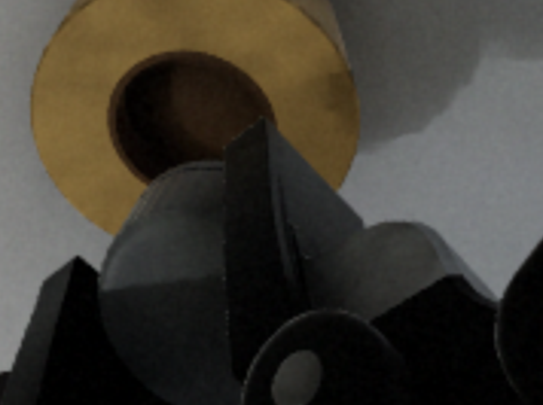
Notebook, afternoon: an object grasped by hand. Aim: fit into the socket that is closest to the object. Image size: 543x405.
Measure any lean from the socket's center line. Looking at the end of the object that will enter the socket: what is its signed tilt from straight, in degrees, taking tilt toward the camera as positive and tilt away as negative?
-12°
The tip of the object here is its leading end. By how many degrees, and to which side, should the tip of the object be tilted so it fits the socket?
8° to the left
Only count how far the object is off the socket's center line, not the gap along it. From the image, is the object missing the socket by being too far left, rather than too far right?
No
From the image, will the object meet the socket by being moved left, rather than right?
Yes
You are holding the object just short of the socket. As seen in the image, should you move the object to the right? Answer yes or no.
No
